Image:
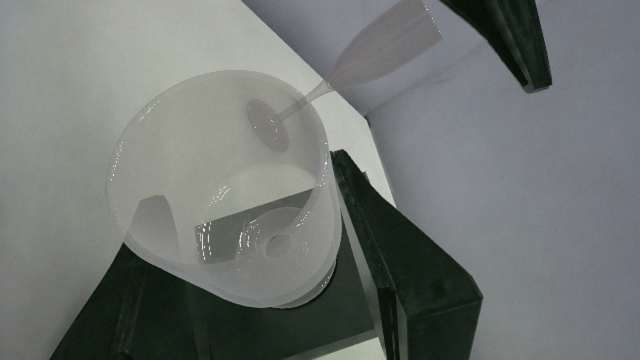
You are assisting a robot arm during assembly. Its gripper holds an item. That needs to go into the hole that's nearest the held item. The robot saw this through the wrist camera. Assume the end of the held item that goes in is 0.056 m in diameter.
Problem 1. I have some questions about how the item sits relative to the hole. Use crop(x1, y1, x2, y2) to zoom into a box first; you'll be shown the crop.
crop(110, 50, 400, 340)
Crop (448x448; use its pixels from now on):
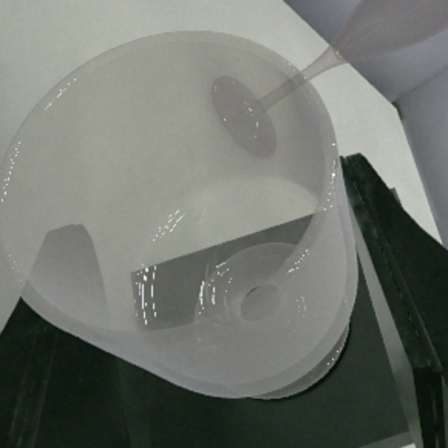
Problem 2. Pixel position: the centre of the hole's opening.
[276, 324]
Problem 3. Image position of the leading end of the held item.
[272, 318]
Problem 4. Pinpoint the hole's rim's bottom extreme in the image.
[274, 402]
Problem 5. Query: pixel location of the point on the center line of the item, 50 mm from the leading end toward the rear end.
[239, 273]
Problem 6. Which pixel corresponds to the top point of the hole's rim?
[279, 256]
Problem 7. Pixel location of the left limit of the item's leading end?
[196, 321]
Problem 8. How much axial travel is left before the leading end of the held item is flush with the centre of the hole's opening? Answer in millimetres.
16.7 mm
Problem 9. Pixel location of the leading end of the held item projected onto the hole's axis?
[267, 310]
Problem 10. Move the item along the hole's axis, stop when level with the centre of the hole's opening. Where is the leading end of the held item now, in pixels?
[281, 332]
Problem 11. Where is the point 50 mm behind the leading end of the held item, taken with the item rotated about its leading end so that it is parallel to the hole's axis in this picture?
[235, 264]
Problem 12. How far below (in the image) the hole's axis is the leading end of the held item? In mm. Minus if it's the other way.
3.0
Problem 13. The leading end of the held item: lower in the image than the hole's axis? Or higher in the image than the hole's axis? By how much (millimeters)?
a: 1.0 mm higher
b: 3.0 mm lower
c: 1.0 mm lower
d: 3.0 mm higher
b
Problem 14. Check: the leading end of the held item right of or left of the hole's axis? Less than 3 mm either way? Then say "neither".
neither
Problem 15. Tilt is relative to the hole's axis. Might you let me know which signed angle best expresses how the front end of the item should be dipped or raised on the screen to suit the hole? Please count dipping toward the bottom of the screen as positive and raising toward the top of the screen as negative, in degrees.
+3°
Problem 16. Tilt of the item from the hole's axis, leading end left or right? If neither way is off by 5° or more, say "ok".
ok
